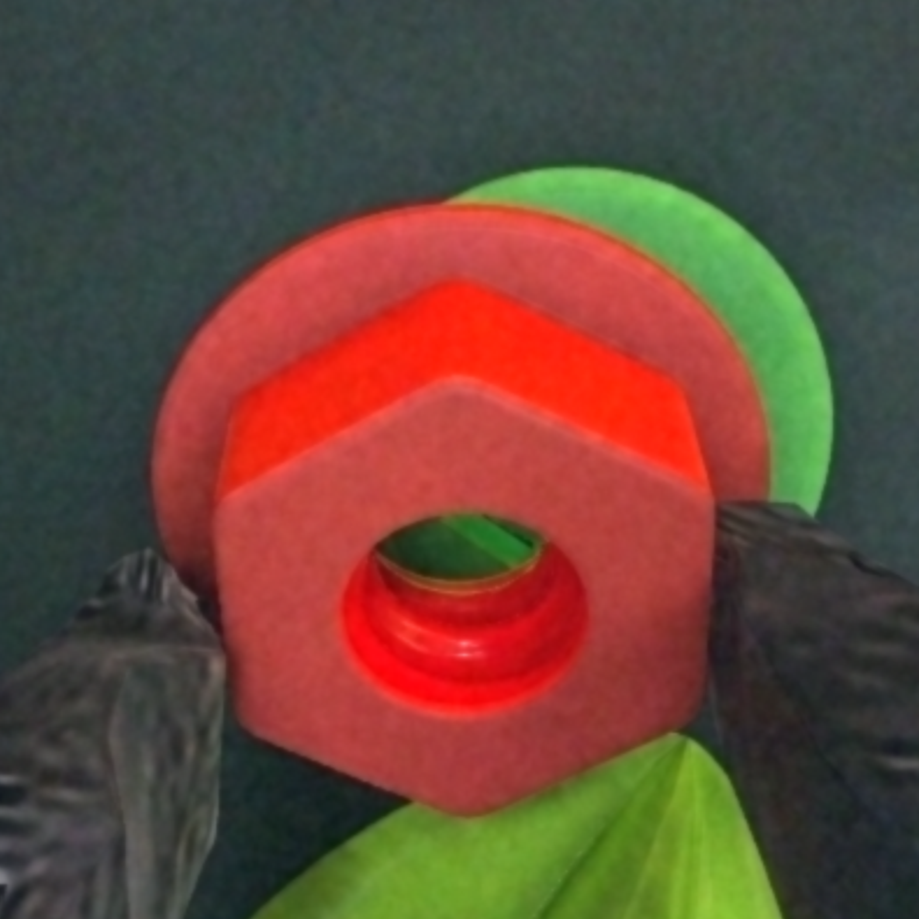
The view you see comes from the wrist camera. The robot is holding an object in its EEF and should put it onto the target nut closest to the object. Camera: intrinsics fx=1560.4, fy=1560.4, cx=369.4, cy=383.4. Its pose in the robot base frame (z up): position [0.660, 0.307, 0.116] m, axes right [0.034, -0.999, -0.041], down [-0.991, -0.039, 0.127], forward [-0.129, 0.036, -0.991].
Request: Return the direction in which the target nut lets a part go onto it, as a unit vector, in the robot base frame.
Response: [0.00, 0.00, -1.00]
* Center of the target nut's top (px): (573, 430)
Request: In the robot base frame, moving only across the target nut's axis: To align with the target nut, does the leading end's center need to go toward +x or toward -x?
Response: +x
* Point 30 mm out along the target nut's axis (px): (629, 530)
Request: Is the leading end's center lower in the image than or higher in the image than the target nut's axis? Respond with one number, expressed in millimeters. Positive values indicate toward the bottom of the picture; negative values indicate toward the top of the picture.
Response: 0
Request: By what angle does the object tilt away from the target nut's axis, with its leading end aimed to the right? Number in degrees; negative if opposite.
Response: -1
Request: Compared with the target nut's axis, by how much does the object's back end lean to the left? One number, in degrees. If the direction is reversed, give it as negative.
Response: -1
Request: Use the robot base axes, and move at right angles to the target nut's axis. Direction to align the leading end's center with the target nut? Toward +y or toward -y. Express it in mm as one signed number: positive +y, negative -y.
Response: -8
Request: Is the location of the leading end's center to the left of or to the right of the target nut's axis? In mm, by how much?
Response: 8 mm left
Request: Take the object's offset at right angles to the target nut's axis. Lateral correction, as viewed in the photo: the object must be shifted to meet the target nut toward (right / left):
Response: Right
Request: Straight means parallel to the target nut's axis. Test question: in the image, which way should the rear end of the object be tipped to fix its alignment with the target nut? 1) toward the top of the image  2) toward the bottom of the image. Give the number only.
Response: 1
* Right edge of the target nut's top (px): (838, 432)
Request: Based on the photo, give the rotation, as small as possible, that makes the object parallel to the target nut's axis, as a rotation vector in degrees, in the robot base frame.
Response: [-1, 21, 0]
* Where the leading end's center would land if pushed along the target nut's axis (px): (455, 437)
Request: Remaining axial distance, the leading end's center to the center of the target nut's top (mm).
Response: Hard to tell when looking along the axis: about 11 to 22 mm. A look from the side would help.
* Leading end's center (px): (458, 479)
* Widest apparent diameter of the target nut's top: 526 px
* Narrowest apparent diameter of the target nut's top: 510 px
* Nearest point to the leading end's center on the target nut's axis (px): (596, 471)
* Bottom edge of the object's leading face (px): (454, 715)
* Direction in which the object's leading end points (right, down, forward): [0.03, -0.48, 0.88]
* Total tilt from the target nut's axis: 21°
